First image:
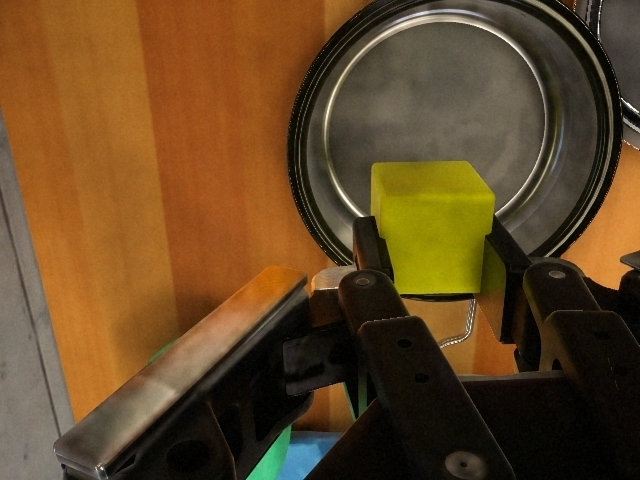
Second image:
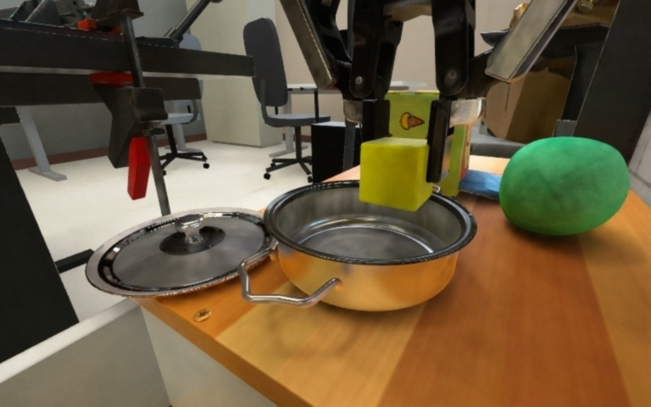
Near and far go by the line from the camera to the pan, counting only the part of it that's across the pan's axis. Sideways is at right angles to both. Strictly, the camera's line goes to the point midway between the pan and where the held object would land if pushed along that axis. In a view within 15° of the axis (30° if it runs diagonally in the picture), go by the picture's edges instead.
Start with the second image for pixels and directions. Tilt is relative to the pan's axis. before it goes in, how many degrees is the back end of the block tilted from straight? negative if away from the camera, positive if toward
-1.8°

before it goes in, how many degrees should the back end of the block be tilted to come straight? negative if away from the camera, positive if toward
+1.8°

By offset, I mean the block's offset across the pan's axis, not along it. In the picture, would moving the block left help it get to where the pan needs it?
Yes

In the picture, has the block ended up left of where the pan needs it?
No

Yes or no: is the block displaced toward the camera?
No
